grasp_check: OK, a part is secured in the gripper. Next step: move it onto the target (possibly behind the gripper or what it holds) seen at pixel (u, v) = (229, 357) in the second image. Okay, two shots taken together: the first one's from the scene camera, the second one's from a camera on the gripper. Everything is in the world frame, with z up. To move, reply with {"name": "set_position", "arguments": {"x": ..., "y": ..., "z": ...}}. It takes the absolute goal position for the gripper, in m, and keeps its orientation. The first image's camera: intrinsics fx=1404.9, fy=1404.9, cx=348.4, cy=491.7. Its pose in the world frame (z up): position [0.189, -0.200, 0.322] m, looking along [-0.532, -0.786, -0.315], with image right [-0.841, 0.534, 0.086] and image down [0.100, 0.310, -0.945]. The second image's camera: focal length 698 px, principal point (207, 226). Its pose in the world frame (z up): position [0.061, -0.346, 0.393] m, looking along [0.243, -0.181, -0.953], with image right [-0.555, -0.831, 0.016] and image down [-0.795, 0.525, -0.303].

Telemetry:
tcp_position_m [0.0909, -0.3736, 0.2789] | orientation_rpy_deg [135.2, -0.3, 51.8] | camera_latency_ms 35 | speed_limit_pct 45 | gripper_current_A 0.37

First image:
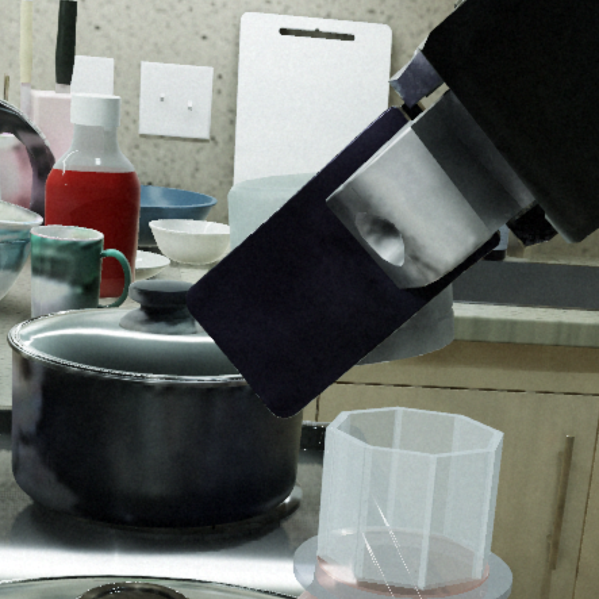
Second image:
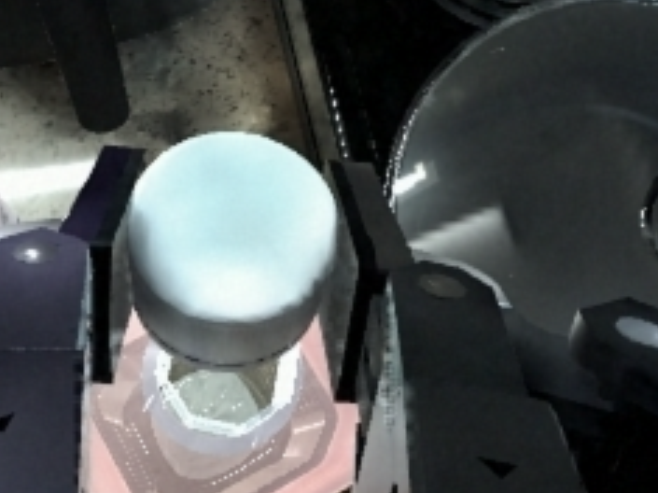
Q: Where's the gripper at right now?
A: [0.0909, -0.3736, 0.2789]

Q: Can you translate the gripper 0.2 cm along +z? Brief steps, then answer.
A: Now at [0.0909, -0.3736, 0.2789]
Move by [0.0000, 0.0000, 0.0020]
x: 0.0909 + 0.0000 = 0.0909
y: -0.3736 + 0.0000 = -0.3736
z: 0.2789 + 0.0020 = 0.2809
=> {"name": "set_position", "arguments": {"x": 0.0909, "y": -0.3736, "z": 0.2809}}
